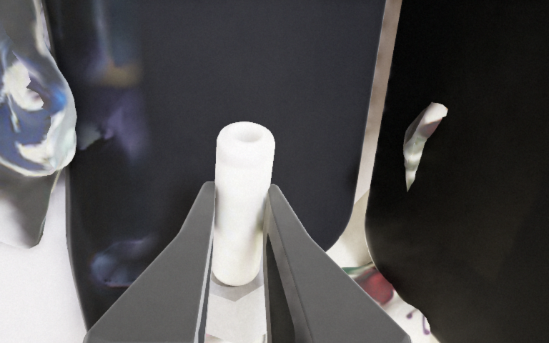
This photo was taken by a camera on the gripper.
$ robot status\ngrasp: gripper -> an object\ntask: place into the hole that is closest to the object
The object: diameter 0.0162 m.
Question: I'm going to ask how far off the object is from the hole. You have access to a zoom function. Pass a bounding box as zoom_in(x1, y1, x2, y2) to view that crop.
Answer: zoom_in(130, 83, 390, 343)
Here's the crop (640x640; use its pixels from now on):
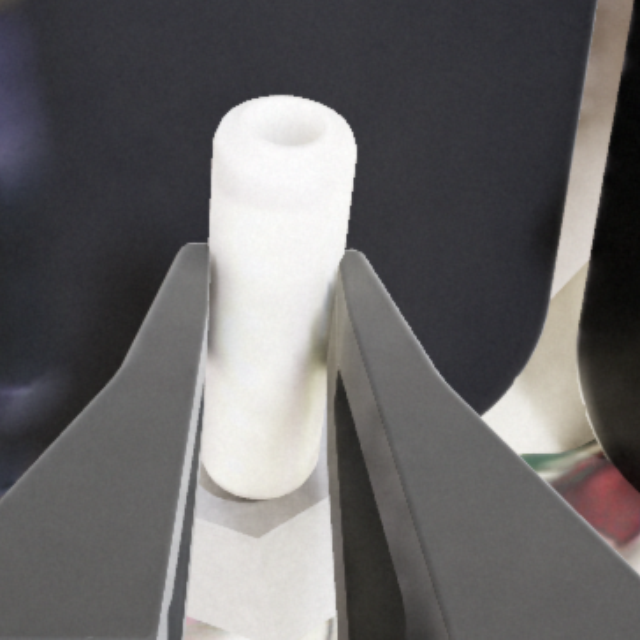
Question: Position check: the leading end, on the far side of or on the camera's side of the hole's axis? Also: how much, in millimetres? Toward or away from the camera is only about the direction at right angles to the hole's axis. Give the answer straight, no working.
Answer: camera's side, 4.6 mm
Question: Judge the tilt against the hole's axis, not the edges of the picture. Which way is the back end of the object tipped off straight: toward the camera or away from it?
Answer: The back end is tipped toward the camera.
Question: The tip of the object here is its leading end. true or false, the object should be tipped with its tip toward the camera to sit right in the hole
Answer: true
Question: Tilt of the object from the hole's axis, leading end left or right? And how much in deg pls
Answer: left, 10°
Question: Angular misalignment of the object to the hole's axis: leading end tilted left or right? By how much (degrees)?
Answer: left, 10°
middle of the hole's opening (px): (254, 450)
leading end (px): (258, 462)
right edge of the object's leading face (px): (310, 458)
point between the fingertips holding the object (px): (269, 280)
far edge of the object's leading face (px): (251, 423)
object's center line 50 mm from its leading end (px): (282, 180)
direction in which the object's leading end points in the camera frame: [-0.10, 0.76, 0.64]
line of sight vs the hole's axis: 42°
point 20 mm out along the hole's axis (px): (235, 350)
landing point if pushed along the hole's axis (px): (260, 474)
